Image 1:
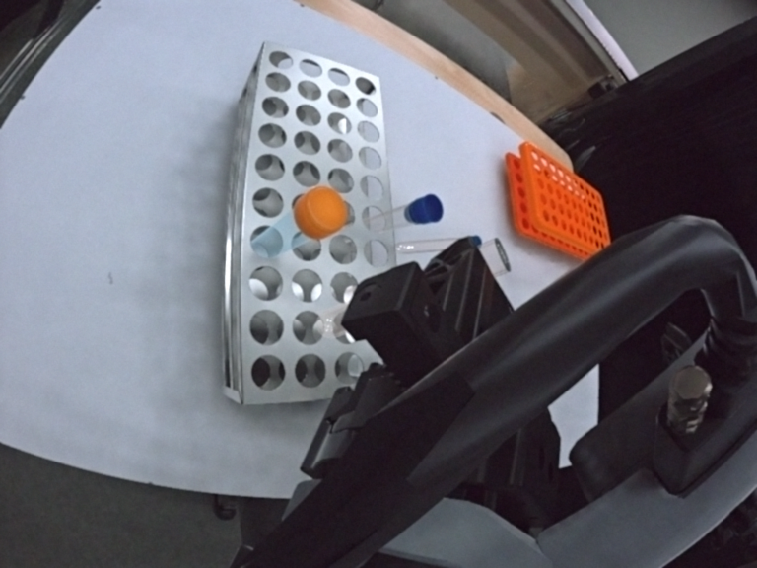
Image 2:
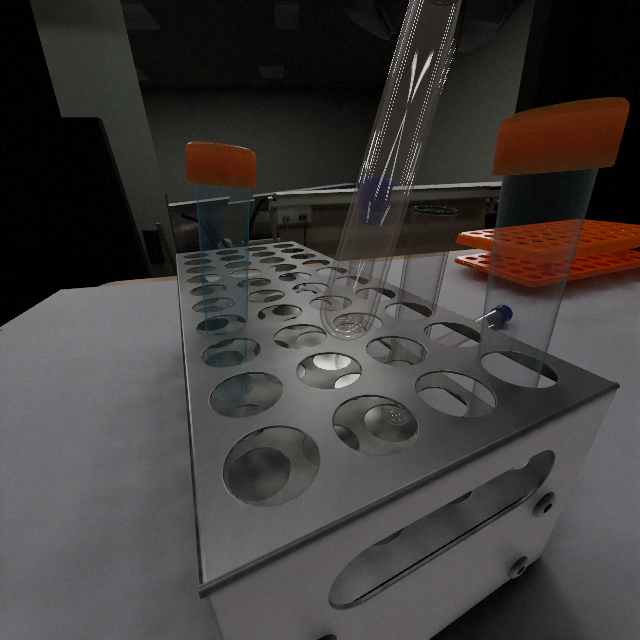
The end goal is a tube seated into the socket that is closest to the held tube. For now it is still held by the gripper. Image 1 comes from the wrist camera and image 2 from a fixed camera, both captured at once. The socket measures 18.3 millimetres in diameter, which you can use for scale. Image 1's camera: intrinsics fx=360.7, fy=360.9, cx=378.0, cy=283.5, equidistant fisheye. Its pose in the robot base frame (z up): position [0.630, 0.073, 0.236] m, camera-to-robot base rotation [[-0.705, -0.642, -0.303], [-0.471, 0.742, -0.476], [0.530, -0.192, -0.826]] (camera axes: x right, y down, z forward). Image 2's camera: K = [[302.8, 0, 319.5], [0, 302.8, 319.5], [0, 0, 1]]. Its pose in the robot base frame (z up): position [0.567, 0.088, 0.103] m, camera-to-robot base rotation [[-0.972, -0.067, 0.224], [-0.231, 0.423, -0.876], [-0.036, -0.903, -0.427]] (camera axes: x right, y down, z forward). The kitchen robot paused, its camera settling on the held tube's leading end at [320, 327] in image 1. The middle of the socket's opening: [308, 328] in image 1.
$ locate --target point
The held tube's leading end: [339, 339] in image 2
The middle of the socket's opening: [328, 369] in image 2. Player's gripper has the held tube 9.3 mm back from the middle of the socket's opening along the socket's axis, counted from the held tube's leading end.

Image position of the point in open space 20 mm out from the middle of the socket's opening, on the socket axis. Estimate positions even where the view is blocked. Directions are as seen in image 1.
[323, 324]
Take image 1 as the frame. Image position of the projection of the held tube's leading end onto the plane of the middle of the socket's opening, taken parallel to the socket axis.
[313, 329]
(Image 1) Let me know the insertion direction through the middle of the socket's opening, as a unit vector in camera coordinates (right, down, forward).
[-0.53, 0.19, 0.83]
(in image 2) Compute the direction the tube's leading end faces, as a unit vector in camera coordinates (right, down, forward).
[-0.28, 0.96, 0.04]
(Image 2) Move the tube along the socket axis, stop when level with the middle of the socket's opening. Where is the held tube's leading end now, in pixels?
[339, 367]
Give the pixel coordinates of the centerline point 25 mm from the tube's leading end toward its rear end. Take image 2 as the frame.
[365, 251]
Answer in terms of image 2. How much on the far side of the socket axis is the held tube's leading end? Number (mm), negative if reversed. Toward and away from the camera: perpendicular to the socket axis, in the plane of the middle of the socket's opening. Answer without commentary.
0.7
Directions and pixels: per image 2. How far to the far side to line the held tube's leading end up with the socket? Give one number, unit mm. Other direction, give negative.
-0.7
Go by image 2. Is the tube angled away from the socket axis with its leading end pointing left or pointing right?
Left
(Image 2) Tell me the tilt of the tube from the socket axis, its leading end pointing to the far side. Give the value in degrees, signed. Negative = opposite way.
-23.8
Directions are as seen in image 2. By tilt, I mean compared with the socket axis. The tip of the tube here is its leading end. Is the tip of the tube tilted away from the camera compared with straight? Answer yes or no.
no
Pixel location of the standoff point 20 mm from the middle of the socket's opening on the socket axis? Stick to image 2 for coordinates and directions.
[327, 304]
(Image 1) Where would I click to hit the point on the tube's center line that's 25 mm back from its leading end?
[358, 313]
